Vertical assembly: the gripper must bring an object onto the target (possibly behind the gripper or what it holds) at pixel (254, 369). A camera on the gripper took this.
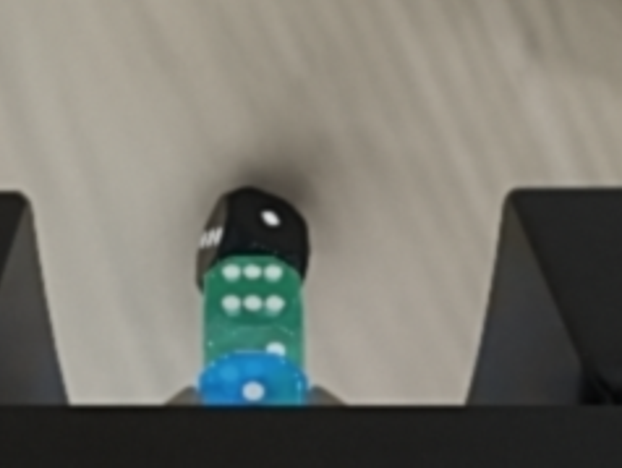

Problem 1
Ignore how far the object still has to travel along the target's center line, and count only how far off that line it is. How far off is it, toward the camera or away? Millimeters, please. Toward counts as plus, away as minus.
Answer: +1.8 mm
